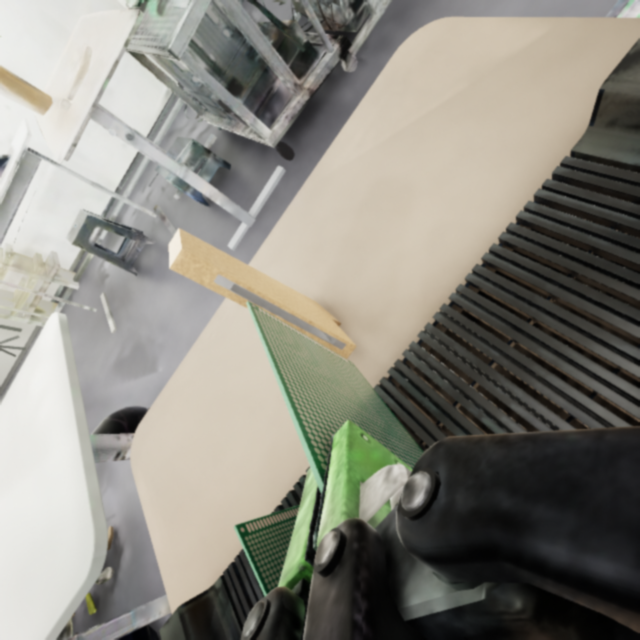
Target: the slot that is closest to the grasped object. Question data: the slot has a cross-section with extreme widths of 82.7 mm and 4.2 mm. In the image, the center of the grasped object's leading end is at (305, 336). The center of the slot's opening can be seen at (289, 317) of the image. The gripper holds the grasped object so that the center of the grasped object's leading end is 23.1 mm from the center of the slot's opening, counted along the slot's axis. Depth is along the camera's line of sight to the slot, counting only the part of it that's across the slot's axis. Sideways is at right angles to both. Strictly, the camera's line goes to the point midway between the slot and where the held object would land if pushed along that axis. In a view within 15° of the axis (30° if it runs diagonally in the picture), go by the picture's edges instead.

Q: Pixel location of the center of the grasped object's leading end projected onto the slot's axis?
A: (301, 335)

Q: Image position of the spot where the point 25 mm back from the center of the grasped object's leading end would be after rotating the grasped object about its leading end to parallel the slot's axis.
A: (322, 360)

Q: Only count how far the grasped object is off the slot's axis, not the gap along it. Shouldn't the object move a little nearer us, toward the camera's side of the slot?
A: Yes

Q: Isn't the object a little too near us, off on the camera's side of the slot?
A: No

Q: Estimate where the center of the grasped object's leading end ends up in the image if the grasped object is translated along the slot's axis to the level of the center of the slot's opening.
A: (292, 317)

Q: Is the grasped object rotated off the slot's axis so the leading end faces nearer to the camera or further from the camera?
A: further

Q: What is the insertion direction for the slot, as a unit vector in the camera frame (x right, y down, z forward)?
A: [-0.38, -0.46, 0.80]

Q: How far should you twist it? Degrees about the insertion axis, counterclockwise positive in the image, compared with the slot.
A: +2
